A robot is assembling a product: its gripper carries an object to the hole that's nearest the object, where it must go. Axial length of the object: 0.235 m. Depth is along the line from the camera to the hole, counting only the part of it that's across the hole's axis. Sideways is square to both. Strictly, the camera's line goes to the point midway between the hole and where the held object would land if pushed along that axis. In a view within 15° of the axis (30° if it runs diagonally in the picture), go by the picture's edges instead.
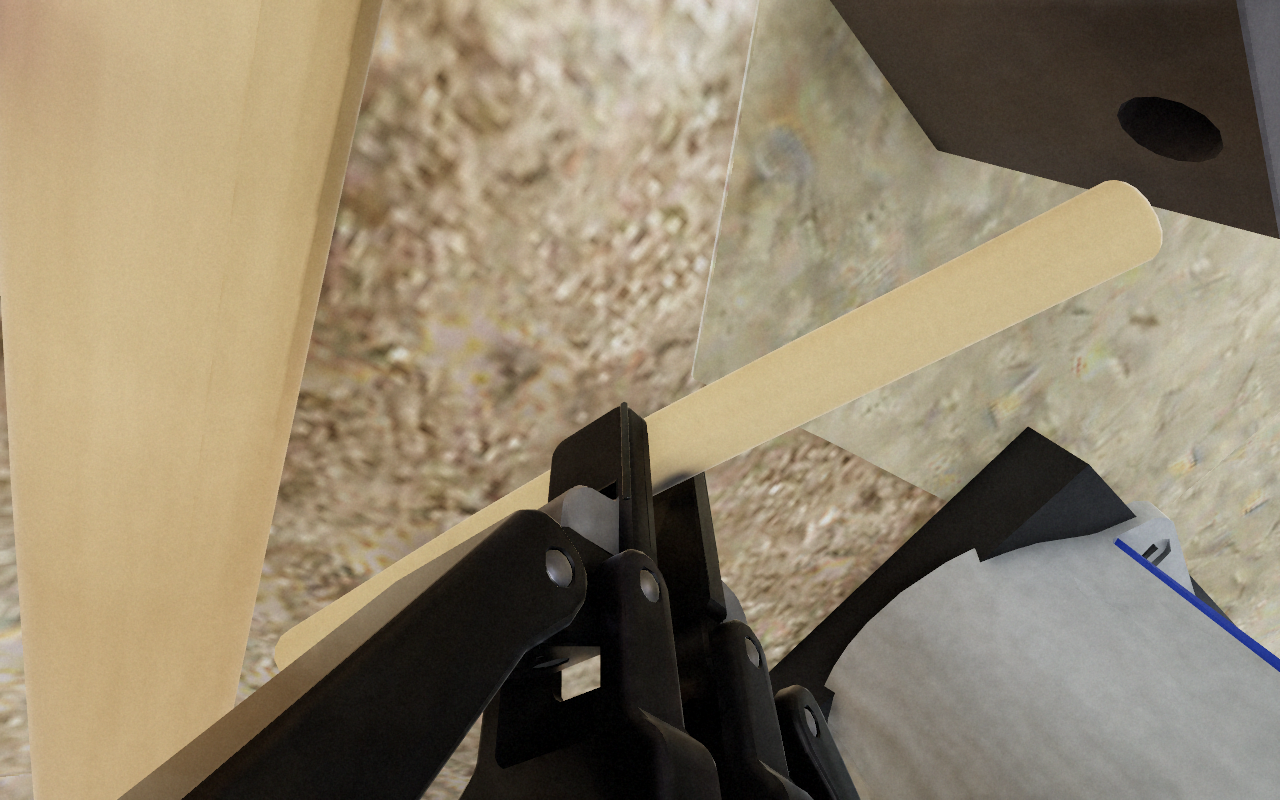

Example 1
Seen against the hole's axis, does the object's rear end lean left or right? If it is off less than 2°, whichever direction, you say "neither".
Left
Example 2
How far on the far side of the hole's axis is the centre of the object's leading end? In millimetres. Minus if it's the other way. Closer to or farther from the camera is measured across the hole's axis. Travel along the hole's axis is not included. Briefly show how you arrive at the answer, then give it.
Leading end at [1138, 214], hole at [1167, 130]
Gap along the axis ≈ 13.5 mm
Pushed straight in, it lands at [1211, 136]
Its miss has a component of 13.2 px to the near side
Scale that way ≈ 3.97 px/mm
Offset = 13.2 / 3.97 = 3.3 mm
=> -3.3
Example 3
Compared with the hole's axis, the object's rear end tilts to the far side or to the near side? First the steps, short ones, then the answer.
If it were straight, the object would be seen about 69° from end-on
It's seen about 72° from end-on
Its rear end leans 72 - 69 = 3° to the far side, so its leading end points to the near side
=> Far side
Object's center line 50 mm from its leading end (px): [837, 371]
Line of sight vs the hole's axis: 64°
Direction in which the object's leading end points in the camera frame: [0.79, -0.46, -0.41]
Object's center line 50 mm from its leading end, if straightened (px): [910, 457]
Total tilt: 23°
